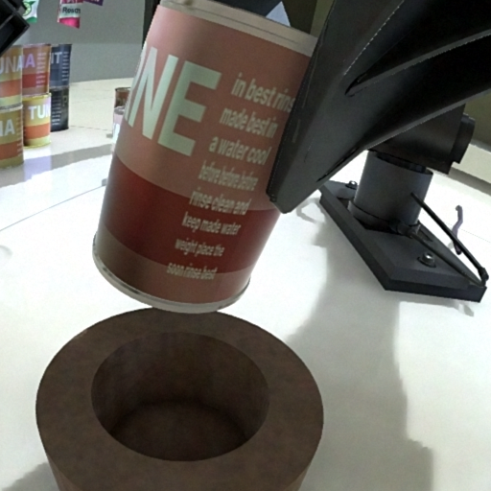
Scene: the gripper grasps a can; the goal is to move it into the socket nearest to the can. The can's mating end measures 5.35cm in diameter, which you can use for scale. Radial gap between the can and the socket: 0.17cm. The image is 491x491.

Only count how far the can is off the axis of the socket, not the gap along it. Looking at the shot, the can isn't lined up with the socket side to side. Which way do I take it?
Right
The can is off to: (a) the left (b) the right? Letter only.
a
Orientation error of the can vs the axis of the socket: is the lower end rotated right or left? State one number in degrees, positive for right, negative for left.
-11
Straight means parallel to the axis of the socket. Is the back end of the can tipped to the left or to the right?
right
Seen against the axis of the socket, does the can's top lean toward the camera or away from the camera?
Toward
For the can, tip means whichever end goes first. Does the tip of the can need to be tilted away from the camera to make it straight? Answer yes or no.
no
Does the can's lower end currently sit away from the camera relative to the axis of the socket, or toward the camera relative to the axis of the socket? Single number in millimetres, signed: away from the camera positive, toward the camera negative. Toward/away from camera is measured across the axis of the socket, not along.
30.8
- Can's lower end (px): (172, 258)
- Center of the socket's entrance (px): (180, 387)
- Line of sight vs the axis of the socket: 45 deg
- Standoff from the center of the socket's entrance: 28.8 mm
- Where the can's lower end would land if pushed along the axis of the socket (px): (168, 327)
